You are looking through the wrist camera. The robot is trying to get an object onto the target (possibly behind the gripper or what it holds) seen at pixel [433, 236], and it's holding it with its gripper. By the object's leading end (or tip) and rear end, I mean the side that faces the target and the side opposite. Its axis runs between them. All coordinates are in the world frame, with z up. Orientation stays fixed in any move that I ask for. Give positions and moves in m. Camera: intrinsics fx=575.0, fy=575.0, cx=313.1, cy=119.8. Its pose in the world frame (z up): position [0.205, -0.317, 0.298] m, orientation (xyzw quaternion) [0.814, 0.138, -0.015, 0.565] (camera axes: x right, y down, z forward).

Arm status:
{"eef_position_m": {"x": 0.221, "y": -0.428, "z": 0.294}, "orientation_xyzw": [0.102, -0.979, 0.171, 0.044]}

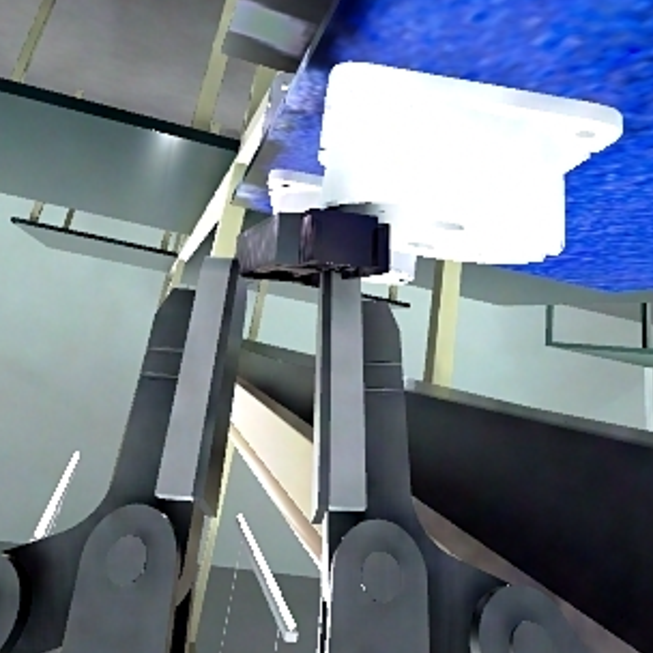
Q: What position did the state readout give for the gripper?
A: {"x": 0.221, "y": -0.428, "z": 0.294}

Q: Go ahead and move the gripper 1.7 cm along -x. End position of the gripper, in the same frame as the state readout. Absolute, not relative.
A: {"x": 0.204, "y": -0.428, "z": 0.294}
